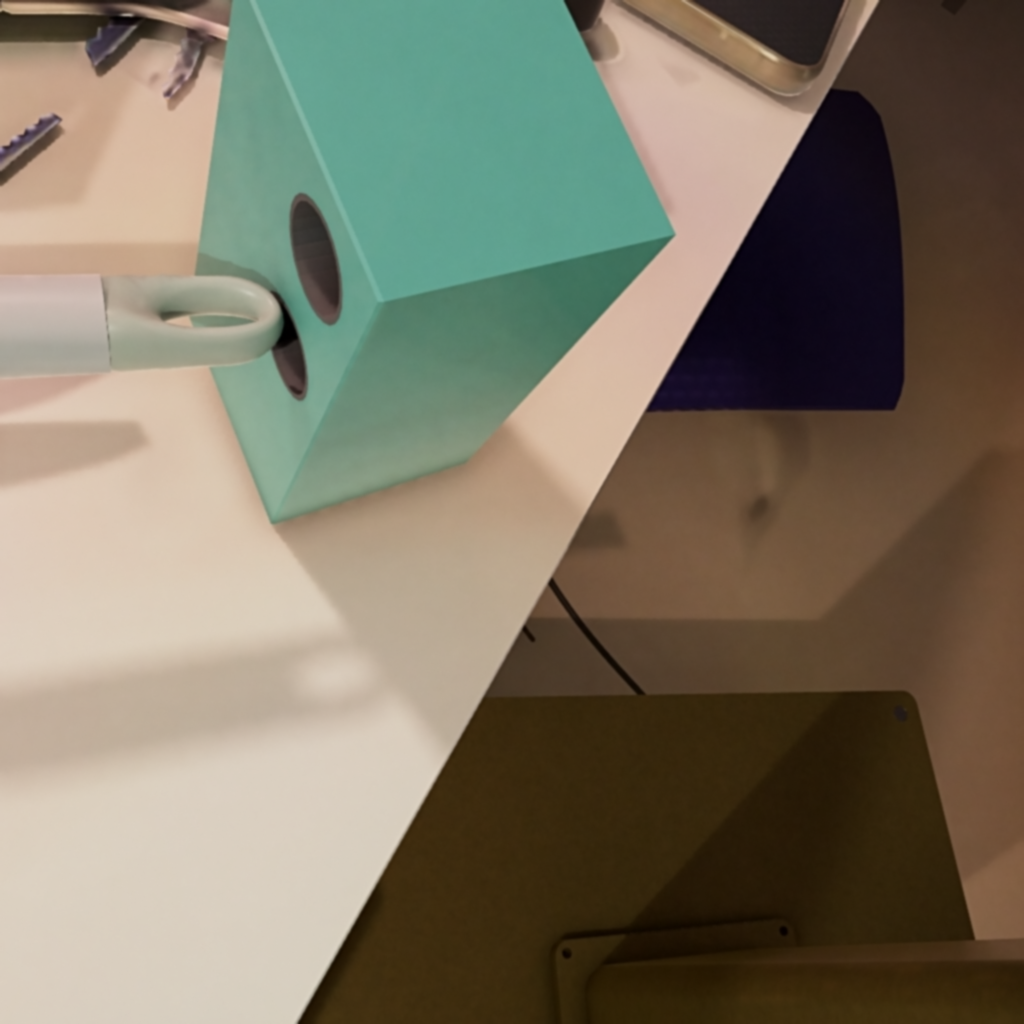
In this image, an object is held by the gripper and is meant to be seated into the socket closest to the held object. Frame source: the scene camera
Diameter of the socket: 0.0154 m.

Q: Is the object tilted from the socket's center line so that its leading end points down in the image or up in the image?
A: down
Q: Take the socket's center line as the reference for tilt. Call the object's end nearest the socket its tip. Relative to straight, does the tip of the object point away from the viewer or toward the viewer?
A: toward
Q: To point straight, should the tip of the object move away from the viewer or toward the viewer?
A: away
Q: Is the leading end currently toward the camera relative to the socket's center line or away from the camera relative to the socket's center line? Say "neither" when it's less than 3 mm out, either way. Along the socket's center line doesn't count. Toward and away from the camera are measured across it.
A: toward
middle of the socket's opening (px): (285, 346)
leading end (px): (282, 318)
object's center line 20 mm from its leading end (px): (141, 323)
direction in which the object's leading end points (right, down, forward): [0.92, -0.10, 0.39]
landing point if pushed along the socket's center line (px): (287, 317)
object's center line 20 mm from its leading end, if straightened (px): (148, 349)
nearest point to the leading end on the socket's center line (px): (281, 347)
